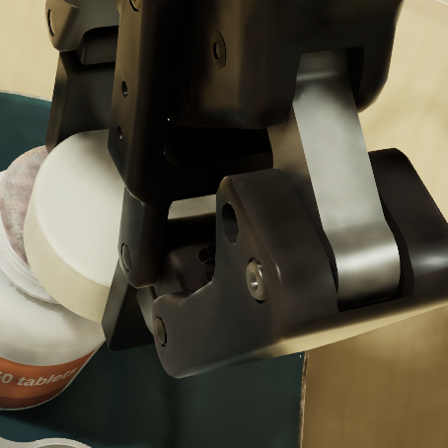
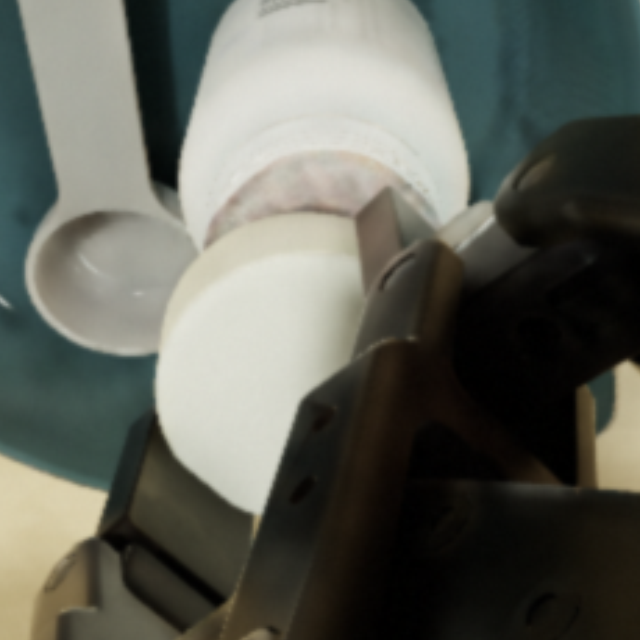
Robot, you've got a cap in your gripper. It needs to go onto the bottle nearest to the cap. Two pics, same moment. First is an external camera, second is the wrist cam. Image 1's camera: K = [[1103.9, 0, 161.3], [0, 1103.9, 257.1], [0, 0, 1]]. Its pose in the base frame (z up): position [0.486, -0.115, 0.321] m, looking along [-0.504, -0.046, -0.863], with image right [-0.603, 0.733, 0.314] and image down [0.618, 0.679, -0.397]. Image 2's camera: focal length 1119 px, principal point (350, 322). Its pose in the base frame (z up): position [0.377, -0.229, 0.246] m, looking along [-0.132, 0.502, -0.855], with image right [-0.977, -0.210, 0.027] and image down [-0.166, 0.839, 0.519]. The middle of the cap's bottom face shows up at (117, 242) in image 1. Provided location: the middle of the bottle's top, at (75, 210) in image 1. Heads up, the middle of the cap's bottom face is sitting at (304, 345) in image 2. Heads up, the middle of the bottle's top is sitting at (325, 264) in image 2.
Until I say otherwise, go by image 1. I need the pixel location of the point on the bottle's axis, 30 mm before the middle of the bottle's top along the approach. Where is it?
(110, 149)
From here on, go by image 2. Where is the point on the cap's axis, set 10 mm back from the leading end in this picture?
(306, 374)
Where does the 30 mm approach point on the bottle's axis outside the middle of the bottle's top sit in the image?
(327, 372)
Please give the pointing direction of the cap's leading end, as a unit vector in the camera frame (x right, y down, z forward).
[-0.08, -0.41, 0.91]
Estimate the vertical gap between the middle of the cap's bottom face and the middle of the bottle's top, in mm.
3.9
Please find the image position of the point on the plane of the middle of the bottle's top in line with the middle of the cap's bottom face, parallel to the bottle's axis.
(304, 332)
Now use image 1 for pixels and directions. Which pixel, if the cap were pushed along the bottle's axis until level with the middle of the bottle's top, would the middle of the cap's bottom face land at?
(112, 248)
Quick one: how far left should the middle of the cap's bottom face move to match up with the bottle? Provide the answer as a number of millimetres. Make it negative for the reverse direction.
9.3
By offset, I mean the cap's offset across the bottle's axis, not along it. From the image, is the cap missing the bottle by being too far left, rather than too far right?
No
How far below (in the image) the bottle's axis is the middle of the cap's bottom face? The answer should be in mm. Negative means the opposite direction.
8.8
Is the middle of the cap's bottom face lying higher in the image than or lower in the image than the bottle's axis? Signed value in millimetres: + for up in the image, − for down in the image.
-8.8
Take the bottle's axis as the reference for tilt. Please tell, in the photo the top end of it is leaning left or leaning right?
left
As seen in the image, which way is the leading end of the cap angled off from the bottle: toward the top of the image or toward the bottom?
bottom
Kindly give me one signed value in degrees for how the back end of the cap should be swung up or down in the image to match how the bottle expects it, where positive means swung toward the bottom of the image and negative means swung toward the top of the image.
+6°
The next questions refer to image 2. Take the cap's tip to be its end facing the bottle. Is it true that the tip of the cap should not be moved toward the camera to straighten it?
No
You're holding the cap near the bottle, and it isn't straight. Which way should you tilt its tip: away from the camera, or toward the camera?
toward
